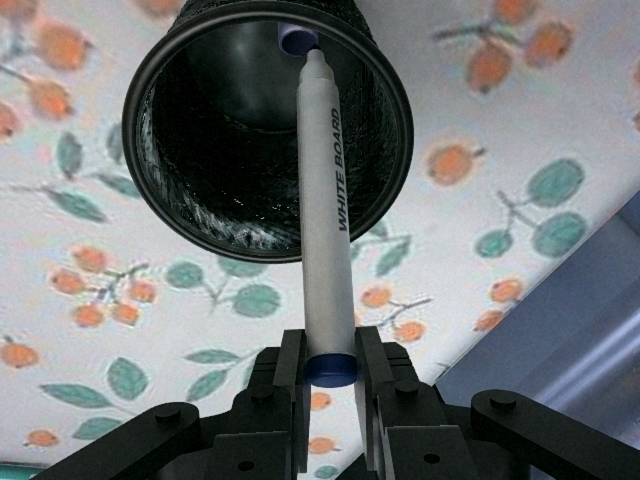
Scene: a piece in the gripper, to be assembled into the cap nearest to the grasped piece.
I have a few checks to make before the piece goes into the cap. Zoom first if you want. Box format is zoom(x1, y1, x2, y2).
zoom(250, 0, 380, 130)
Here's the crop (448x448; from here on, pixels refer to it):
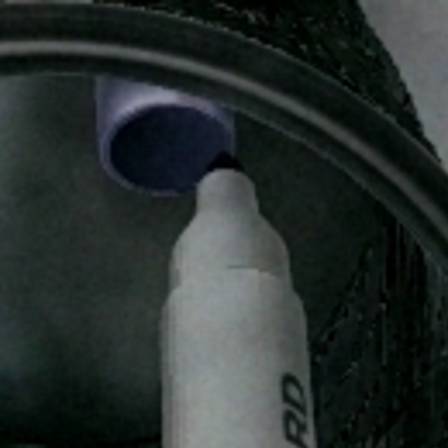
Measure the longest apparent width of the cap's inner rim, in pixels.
117 px
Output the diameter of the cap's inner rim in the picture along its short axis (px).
80 px
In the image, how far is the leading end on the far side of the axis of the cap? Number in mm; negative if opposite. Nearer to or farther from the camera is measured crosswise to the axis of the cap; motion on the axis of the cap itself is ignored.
-2.9
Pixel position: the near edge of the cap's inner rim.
[163, 109]
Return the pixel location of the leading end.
[223, 156]
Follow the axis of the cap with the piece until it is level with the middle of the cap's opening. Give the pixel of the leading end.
[221, 129]
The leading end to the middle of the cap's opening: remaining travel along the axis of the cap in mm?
3.8 mm
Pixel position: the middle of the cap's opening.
[167, 151]
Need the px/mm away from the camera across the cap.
5.9
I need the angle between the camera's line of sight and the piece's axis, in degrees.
39°
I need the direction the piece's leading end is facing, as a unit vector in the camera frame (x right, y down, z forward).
[-0.04, -0.86, 0.51]
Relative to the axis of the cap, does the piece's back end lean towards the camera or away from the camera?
towards
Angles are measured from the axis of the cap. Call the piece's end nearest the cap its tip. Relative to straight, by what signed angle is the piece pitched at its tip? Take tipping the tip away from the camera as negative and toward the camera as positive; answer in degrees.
-11°
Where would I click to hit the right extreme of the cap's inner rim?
[226, 146]
